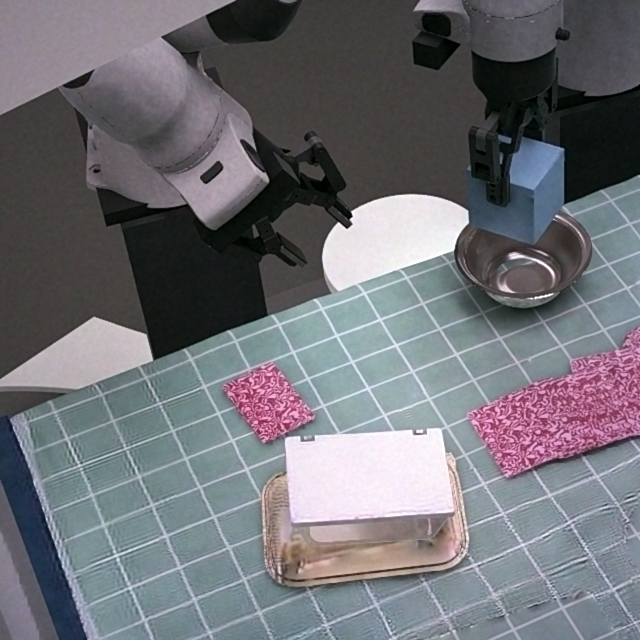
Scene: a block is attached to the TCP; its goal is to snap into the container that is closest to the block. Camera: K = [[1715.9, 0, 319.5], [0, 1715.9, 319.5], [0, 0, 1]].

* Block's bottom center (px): (516, 214)
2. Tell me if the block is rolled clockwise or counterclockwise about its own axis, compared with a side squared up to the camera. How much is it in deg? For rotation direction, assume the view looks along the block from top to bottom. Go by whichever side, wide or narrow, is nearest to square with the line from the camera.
Clockwise, 27°
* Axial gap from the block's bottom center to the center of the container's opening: 47.7 mm
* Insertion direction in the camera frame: [0.10, 0.68, 0.72]
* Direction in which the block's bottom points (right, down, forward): [0.08, 0.72, 0.69]
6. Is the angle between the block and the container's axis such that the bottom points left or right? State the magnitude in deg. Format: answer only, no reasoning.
Left, 1°
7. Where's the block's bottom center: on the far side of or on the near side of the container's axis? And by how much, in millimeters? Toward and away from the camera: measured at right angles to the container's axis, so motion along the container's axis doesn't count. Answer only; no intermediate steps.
Far side, 1.1 mm
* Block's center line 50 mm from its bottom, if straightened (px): (515, 176)
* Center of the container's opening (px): (522, 250)
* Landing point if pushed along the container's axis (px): (517, 249)
